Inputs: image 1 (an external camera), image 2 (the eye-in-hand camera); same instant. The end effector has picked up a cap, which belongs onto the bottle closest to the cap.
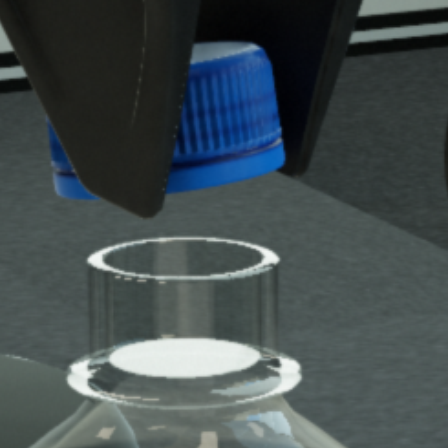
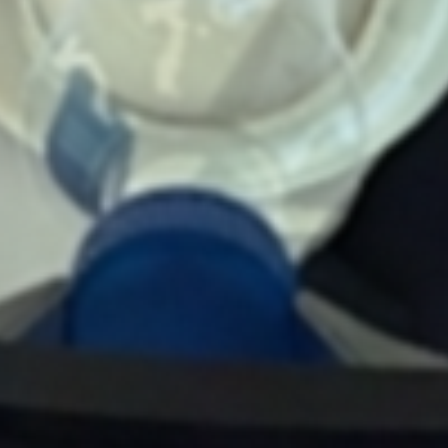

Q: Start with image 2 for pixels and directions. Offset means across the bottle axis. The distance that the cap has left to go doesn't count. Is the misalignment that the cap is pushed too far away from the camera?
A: No

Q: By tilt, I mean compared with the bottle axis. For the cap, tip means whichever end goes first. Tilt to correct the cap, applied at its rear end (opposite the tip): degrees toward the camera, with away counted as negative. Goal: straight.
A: -8°

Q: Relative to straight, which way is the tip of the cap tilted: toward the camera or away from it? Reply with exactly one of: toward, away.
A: away

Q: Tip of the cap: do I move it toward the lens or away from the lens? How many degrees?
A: Toward the lens, 8°
